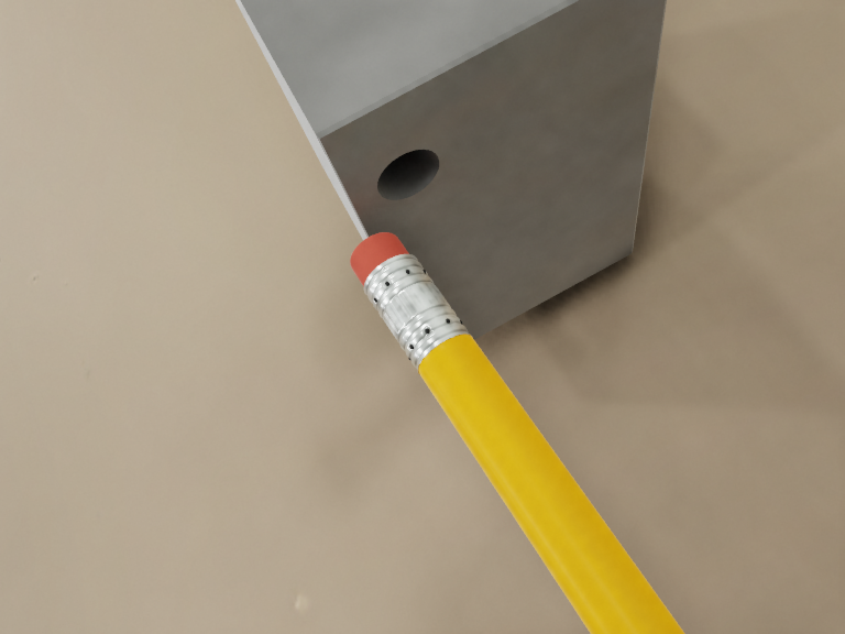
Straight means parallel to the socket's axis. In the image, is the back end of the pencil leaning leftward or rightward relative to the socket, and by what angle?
Rightward, 5°
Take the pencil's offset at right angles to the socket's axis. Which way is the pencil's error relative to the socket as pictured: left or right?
Left
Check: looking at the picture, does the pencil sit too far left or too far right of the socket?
Too far left
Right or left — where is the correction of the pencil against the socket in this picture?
Right
